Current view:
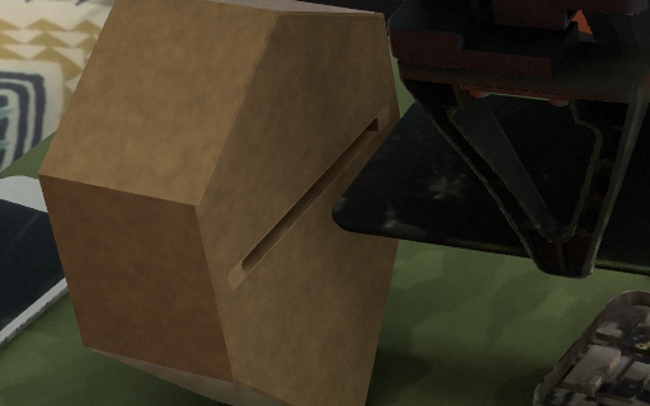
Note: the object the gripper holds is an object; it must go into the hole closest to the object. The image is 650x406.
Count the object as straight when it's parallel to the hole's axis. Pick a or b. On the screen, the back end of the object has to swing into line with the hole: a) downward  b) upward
a
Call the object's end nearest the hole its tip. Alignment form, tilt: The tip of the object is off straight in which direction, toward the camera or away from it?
The tip is off straight by 4° toward the camera.
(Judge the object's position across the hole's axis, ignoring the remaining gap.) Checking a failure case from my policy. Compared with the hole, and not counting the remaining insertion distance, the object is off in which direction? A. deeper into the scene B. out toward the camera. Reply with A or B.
A
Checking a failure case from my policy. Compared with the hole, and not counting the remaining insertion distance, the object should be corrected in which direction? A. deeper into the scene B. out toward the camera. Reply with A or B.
B
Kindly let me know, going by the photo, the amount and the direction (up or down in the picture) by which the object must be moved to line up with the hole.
Down, 14 mm
